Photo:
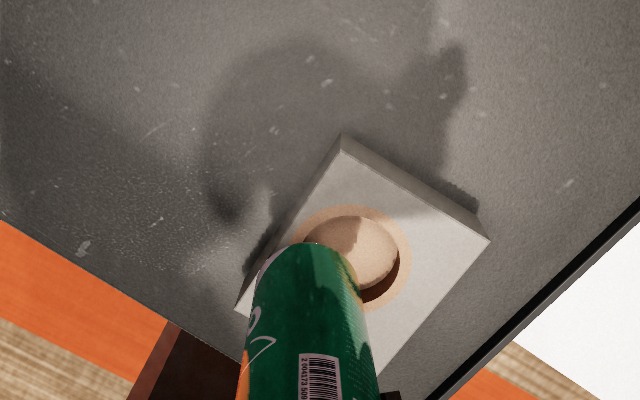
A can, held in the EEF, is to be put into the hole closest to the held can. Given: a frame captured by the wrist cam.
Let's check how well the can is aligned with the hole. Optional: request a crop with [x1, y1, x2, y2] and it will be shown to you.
[110, 100, 410, 400]
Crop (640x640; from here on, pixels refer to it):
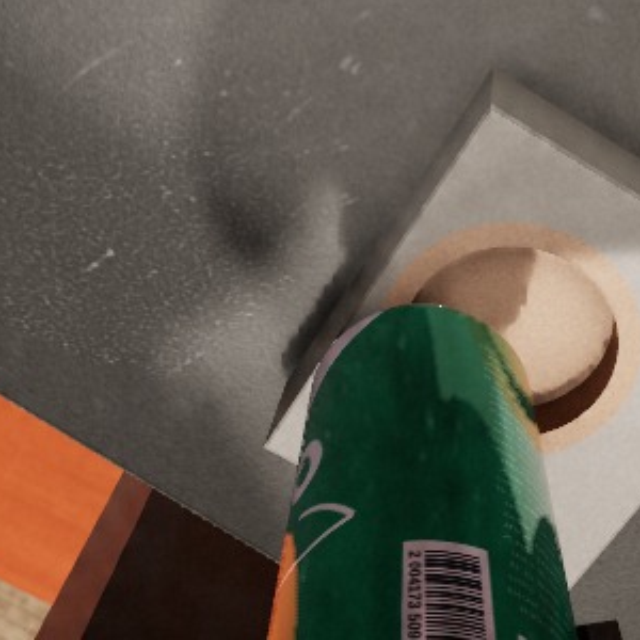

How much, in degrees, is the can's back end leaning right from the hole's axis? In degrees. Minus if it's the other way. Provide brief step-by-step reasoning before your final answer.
Leading end at [420, 388]
50 mm back along its center line: [421, 511]
If it were straight, that would be at [403, 515]
The difference has a component of 17.5 px right
At about 4.94 px/mm, that's 17.5 / 4.94 = 3.5 mm
Its back end leans asin(3.5 / 50) = 4° that way, so its leading end points left
So: +4

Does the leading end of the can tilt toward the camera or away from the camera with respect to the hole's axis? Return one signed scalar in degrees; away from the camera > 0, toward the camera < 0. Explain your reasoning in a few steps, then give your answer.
If it were straight, the can would be seen about 31° from end-on
It's seen about 29° from end-on
Its back end leans 31 - 29 = 2° toward the camera, so its leading end points away from the camera
So: +2

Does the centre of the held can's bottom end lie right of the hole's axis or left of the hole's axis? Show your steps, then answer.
Leading end at [420, 388], hole at [509, 345]
Gap along the axis ≈ 22.3 mm
Pushed straight in, it lands at [426, 344]
Its miss has a component of 82.9 px left
Scale that way ≈ 3.84 px/mm
Offset = 82.9 / 3.84 = 21.6 mm
So: left

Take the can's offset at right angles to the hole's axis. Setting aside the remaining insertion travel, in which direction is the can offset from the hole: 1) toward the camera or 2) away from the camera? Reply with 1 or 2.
2

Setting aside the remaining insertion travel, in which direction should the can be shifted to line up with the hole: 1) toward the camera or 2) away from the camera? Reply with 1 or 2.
1

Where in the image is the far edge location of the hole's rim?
[502, 437]

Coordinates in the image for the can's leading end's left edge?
[324, 385]

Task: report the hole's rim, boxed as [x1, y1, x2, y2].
[401, 246, 618, 438]

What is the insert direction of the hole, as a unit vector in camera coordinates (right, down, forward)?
[0.05, -0.37, 0.93]

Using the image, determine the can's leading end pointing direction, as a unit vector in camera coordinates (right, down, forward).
[-0.03, -0.35, 0.93]

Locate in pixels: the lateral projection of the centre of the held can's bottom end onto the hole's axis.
[510, 390]
